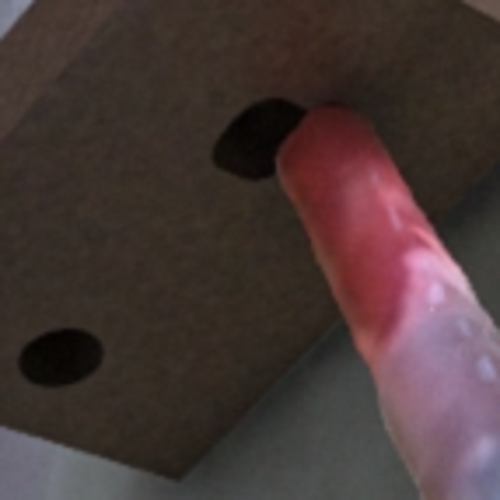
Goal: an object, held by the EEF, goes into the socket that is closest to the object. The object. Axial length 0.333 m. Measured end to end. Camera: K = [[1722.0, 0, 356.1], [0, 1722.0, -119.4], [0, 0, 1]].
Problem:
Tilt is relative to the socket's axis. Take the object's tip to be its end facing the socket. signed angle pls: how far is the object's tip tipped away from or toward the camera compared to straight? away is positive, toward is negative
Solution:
+12.5°

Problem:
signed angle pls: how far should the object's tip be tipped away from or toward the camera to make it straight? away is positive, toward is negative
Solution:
-12.5°

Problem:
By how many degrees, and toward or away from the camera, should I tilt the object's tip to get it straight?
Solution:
12.5 degrees, toward the camera.

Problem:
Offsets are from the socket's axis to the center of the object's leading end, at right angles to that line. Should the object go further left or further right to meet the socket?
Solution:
left

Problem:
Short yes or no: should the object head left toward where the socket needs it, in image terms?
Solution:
Yes

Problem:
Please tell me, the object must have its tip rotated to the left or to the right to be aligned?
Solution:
To the right.

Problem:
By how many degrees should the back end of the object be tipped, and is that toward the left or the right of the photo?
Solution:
4.8°, toward the left.

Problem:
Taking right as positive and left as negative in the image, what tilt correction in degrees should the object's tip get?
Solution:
4.8°

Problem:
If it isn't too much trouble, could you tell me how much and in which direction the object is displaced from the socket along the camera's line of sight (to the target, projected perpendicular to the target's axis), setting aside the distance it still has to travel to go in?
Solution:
3.2 mm away from the camera

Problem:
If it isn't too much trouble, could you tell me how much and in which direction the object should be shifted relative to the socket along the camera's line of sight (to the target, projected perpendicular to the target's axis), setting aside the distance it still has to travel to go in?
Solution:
3.2 mm toward the camera

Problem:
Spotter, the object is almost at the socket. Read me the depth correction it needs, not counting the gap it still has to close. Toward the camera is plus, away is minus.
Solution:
+3.2 mm
